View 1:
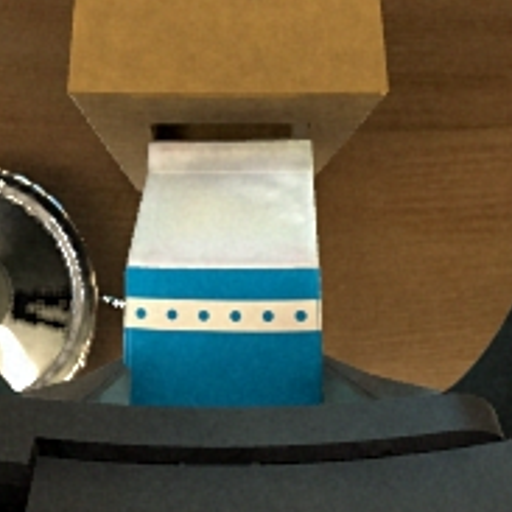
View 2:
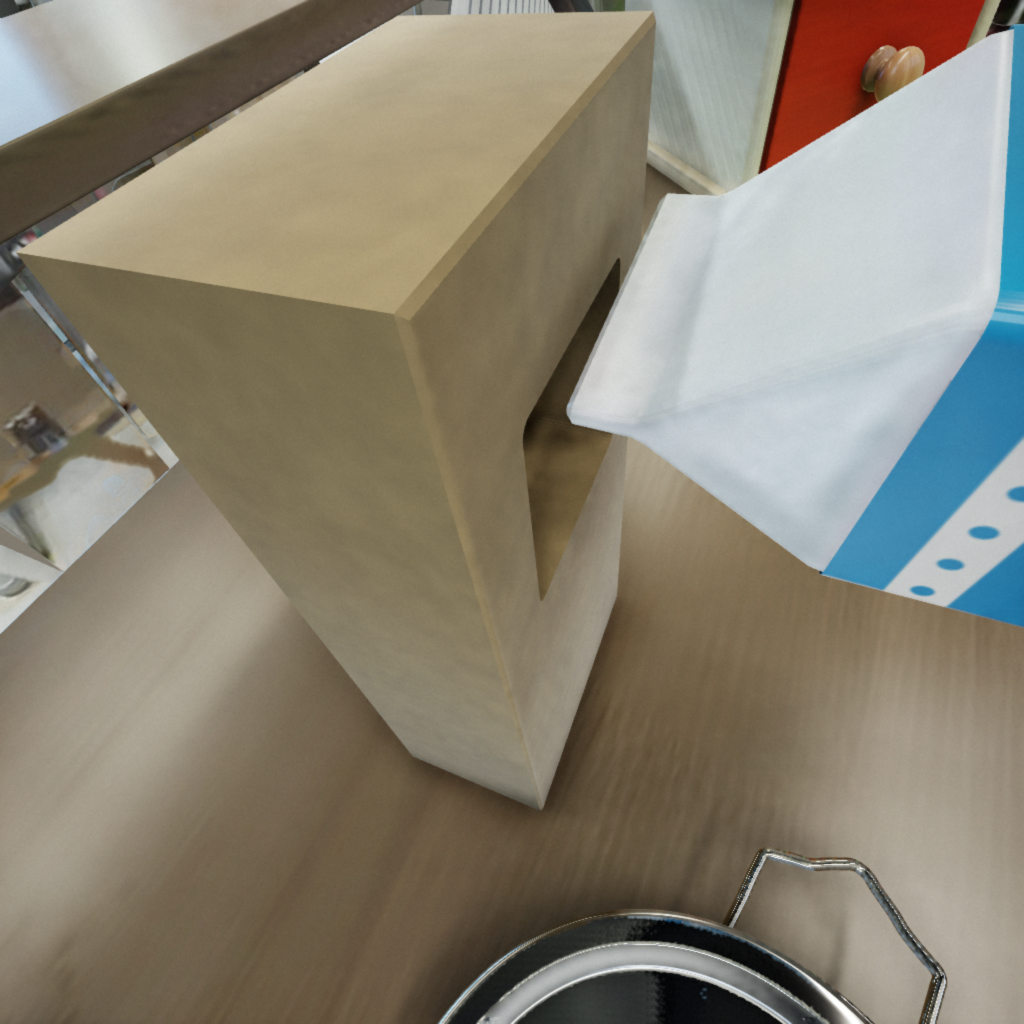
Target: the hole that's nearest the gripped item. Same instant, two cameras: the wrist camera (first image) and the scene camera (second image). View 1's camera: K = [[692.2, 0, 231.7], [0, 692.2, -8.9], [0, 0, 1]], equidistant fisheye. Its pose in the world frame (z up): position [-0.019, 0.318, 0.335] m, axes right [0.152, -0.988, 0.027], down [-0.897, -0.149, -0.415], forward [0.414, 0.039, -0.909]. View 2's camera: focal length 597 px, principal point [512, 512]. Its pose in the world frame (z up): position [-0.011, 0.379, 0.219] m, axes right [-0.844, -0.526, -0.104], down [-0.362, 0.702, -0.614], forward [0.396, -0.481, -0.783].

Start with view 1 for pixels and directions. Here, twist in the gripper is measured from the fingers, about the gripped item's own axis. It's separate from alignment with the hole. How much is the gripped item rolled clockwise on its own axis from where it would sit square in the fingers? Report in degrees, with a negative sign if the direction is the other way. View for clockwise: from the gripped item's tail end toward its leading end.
-8
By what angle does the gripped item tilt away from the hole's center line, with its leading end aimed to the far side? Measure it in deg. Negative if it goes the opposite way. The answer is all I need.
0
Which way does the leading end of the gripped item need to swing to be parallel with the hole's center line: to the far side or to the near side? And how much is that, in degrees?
0°
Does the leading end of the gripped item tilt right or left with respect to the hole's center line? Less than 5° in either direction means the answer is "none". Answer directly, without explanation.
none
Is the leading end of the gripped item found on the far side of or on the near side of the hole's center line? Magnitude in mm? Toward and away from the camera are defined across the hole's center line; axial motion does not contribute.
near side, 25.1 mm
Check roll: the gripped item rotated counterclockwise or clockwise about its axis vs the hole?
counterclockwise
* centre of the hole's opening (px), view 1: [227, 140]
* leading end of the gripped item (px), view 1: [229, 139]
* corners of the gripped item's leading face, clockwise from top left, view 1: [148, 140], [310, 135], [310, 138], [151, 142]
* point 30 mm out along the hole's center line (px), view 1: [228, 251]
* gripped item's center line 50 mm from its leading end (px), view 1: [230, 356]
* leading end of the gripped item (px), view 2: [617, 296]
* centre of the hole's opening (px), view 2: [579, 436]
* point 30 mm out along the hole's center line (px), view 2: [784, 480]
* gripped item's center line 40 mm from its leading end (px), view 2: [1010, 351]
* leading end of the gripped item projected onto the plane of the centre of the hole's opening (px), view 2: [575, 291]
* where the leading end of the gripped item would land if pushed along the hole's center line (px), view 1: [228, 118]
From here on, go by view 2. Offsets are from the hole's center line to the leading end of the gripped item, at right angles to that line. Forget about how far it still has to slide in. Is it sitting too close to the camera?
Yes
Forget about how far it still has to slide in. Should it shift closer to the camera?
No
